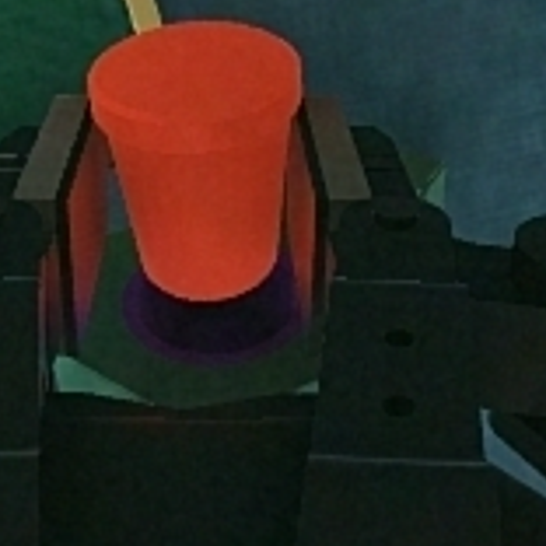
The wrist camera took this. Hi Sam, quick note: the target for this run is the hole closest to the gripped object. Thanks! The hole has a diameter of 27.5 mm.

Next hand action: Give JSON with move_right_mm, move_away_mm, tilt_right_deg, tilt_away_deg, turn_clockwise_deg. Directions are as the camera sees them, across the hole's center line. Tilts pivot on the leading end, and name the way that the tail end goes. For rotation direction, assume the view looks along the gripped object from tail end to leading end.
{"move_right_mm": 0.7, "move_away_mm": 11.1, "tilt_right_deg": 0, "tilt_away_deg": -2, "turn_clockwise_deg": 0}
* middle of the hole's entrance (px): (217, 297)
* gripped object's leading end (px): (210, 260)
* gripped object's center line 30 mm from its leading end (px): (195, 90)
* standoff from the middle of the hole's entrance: 17.9 mm
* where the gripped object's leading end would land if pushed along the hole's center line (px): (217, 342)
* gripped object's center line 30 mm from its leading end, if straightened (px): (195, 93)
